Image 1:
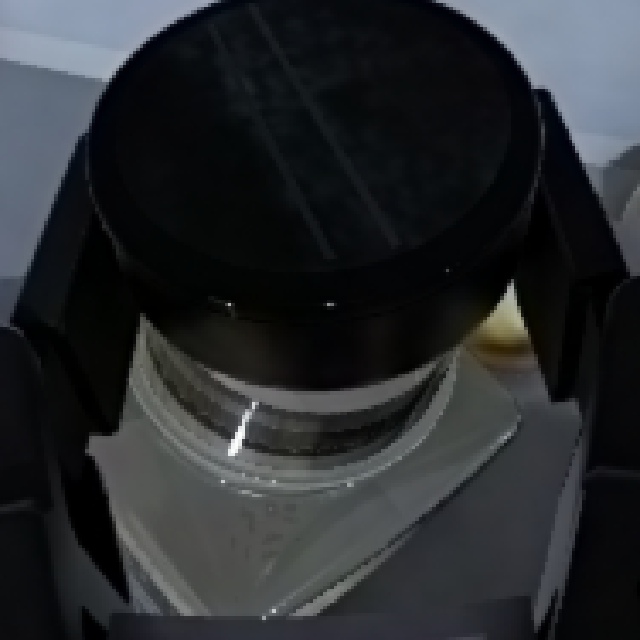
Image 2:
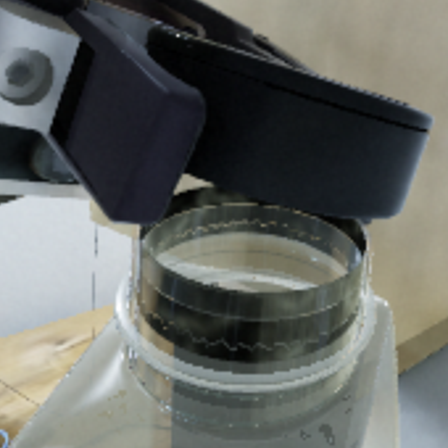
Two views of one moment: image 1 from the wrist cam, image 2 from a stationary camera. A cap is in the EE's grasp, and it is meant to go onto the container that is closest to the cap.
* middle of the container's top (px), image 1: [310, 272]
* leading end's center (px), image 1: [319, 211]
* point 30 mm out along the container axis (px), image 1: [356, 131]
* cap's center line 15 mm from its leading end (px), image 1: [313, 134]
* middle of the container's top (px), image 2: [257, 227]
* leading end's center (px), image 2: [270, 166]
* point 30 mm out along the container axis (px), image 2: [271, 84]
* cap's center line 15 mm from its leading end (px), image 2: [292, 93]
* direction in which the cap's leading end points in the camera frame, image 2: [-0.30, 0.93, 0.20]
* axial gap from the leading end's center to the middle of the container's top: 14 mm
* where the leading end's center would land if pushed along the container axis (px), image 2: [264, 227]
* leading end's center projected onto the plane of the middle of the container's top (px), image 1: [302, 268]

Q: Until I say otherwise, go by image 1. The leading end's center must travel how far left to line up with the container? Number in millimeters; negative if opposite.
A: -1

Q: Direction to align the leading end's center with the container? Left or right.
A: right

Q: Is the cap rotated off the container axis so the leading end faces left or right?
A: right

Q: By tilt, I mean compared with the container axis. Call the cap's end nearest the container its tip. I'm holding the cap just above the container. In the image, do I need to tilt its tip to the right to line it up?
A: No

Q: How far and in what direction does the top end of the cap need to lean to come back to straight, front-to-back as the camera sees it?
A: 4° away from the camera

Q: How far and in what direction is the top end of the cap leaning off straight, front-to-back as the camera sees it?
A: 4° toward the camera

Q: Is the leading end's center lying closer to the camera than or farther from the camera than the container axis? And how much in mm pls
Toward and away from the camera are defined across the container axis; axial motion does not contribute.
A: 0 mm
